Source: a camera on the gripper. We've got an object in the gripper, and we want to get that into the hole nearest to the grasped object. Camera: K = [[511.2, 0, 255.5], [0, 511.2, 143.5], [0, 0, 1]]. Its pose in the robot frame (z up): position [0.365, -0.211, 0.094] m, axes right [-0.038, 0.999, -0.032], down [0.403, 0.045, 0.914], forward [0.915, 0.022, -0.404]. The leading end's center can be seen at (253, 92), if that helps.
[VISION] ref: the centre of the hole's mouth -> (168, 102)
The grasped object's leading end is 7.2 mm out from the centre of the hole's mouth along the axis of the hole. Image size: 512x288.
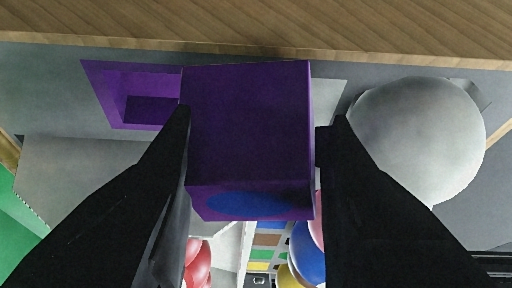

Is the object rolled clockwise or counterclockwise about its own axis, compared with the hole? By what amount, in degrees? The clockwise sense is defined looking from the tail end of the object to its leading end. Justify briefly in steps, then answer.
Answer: Across its leading end, its midline runs from (196, 95) to (311, 90)
Matched to the hole, that would run from (194, 89) to (311, 96)
So it's rolled about 12° counterclockwise
=> 12 deg counterclockwise
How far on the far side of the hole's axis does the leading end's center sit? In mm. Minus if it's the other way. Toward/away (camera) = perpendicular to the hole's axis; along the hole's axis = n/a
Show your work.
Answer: Leading end at (253, 92), hole at (168, 102)
Gap along the axis ≈ 7.2 mm
Pushed straight in, it lands at (254, 60)
Its miss has a component of 49.0 px closer to the camera
Scale that way ≈ 2.41 px/mm
Offset = 49.0 / 2.41 = 20.3 mm
=> -20.3
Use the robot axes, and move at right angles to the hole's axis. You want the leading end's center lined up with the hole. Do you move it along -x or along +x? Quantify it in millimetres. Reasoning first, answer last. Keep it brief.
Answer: Move right ≈ -17.2 mm, along [0.09, 1.00, 0.00]
Move farther from the camera ≈ 20.4 mm, along [1.00, -0.09, 0.00]
x: -17.2 × 0.09 + 20.4 × 1.0 = 18.9 mm
=> 18.9 mm +x
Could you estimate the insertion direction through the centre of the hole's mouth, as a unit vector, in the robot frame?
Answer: [0.00, 0.00, -1.00]
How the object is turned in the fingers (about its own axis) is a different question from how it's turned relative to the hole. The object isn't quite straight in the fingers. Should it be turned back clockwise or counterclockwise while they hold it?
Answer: It should be turned back clockwise, 10 degrees.
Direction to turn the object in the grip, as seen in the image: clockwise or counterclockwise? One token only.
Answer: clockwise
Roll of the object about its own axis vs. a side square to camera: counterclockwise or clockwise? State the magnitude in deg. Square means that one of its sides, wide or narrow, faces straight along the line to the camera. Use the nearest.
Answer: 9 deg counterclockwise
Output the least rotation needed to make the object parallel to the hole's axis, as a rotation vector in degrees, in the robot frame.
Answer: [0, 0, 0]
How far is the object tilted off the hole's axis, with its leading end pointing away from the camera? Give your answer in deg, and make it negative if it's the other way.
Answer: 0
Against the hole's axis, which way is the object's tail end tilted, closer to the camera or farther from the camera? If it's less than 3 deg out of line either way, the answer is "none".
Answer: none
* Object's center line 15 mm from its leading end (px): (250, 166)
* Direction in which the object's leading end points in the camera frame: [0.03, -0.91, 0.40]
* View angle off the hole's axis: 62 deg
